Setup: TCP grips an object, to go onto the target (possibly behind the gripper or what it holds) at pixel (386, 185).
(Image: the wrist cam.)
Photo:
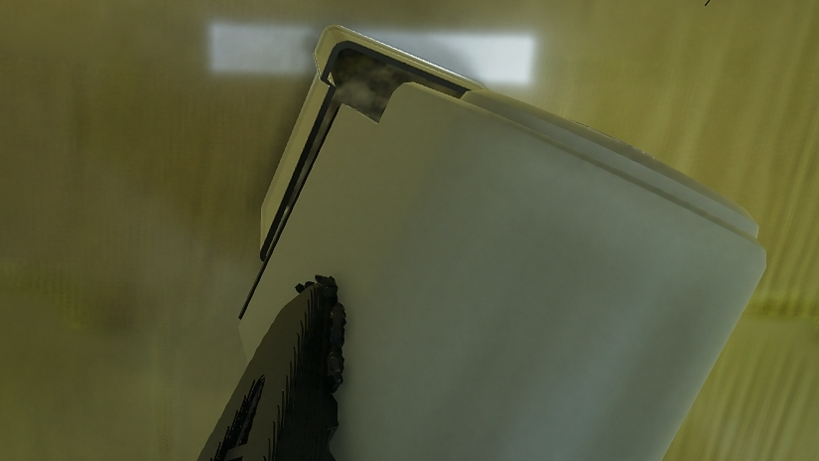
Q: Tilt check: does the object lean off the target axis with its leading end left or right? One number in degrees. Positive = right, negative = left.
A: -11
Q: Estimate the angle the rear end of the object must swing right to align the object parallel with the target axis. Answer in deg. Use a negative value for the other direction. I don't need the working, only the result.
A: -11
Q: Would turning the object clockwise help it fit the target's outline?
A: No.
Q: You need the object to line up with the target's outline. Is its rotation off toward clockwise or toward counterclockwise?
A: It's off toward clockwise.
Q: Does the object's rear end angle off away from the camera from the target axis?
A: No
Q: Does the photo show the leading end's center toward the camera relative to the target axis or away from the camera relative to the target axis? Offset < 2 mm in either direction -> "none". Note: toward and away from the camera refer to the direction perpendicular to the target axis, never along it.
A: Away
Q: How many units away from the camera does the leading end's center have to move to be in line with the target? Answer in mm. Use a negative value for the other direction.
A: -5.1
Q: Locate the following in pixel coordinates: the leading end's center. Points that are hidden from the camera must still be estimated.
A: [391, 253]
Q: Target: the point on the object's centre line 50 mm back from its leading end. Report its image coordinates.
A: [488, 361]
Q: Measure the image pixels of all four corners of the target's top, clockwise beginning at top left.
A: [337, 35], [527, 112], [426, 313], [245, 258]
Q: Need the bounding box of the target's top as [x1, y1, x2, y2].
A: [245, 35, 527, 313]
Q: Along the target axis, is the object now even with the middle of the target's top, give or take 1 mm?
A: No
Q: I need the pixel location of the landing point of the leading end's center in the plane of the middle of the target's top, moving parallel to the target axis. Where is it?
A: [378, 209]
